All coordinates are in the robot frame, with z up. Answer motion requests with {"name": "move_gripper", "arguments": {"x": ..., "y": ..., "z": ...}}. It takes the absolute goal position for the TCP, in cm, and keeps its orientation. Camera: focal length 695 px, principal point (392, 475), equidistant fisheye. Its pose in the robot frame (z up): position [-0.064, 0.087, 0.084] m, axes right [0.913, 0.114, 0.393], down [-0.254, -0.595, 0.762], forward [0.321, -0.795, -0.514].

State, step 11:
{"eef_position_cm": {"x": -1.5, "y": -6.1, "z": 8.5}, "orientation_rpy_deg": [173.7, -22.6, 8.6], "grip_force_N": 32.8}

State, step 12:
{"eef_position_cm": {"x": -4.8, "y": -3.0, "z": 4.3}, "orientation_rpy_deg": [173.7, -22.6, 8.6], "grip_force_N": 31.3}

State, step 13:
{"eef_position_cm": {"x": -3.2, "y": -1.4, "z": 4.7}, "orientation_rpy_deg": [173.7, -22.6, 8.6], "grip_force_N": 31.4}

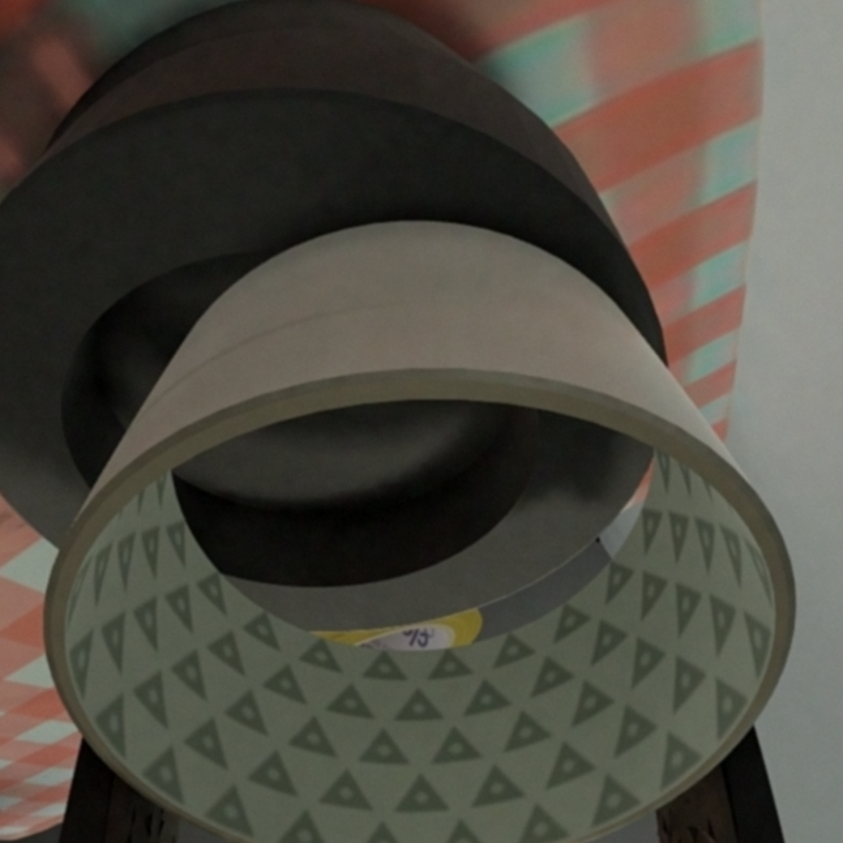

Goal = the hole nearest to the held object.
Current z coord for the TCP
4.7
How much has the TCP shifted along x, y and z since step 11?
{"x": -1.7, "y": 4.7, "z": -3.8}
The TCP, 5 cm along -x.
{"name": "move_gripper", "arguments": {"x": -8.2, "y": -1.4, "z": 4.7}}
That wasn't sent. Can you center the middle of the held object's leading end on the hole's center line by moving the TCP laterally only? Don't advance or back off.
{"name": "move_gripper", "arguments": {"x": -5.0, "y": -2.4, "z": 4.0}}
